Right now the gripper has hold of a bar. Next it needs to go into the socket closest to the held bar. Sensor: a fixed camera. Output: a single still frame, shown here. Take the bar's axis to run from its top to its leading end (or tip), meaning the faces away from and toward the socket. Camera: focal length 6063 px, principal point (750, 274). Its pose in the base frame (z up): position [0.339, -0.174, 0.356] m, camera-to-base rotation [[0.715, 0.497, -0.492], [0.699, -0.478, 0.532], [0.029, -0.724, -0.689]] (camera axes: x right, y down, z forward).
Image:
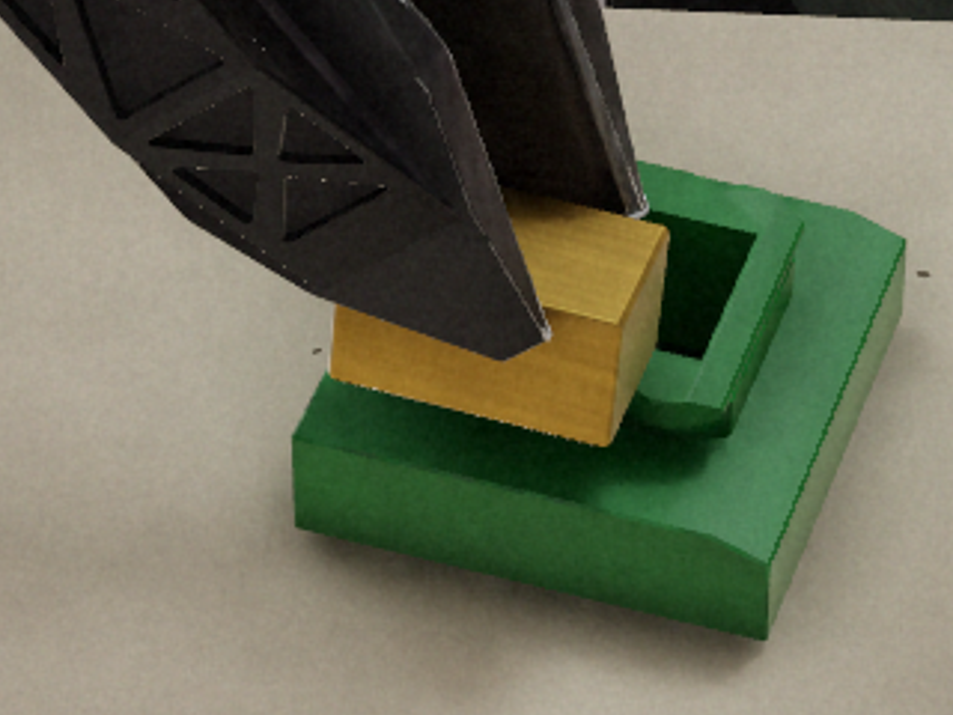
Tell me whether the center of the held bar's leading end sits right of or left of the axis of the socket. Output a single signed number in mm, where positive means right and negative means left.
-8

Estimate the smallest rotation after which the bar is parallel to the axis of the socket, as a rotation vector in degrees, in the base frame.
[7, 1, 0]

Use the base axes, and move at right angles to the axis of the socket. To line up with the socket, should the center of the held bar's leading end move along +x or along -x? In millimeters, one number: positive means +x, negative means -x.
-5

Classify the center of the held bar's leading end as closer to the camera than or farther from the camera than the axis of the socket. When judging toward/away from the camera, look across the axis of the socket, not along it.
Closer

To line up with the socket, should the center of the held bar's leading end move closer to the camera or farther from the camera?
Farther

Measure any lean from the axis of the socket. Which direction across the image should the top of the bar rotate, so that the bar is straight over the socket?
Left

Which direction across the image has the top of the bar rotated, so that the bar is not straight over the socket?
Right

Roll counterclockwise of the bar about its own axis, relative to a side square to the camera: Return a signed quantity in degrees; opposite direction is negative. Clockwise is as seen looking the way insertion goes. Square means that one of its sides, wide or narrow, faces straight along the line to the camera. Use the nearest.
-13.5

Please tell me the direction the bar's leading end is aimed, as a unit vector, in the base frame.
[0.02, -0.13, -0.99]

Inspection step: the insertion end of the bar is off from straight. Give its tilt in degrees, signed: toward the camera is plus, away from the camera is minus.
5.8°

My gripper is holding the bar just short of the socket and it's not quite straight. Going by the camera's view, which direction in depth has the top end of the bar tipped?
Away from the camera

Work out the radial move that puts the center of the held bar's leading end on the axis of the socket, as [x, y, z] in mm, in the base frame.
[-5.4, 17.0, 0.0]

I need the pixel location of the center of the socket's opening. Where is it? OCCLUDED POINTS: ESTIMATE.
(585, 263)

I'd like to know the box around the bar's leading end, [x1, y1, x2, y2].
[324, 279, 657, 454]

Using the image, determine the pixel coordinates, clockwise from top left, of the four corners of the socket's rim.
(472, 167), (759, 233), (702, 361), (409, 293)

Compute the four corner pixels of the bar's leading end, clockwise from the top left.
(380, 279), (657, 348), (607, 454), (324, 383)

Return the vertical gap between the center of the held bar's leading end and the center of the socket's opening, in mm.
2

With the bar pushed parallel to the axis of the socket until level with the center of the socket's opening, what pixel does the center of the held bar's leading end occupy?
(492, 384)

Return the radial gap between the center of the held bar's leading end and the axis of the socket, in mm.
18
